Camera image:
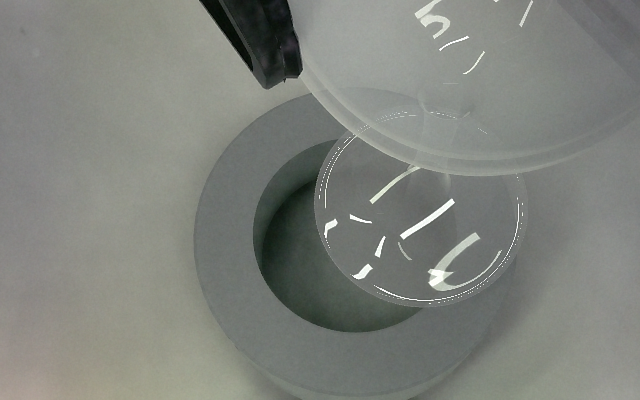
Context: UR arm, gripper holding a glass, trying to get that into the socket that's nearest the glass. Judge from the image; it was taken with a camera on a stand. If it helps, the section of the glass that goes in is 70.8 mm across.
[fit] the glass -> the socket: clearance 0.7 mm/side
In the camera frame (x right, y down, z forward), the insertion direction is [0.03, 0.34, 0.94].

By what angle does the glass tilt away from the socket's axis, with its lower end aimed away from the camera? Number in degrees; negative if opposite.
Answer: 0.5

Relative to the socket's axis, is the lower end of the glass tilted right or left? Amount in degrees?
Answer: right, 0.4°

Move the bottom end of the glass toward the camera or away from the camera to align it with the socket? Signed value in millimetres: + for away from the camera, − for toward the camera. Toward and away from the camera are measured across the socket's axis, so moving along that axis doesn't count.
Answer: -7.6

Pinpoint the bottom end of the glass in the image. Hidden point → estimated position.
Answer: [419, 205]

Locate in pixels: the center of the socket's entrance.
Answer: [354, 230]

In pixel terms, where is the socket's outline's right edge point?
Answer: [456, 246]

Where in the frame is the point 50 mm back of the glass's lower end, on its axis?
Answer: [434, 146]

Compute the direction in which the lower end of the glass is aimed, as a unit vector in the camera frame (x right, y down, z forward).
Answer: [0.04, 0.33, 0.94]

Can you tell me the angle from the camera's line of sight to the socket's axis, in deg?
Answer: 17.6°

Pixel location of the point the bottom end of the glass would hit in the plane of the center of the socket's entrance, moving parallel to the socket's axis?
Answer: [416, 219]
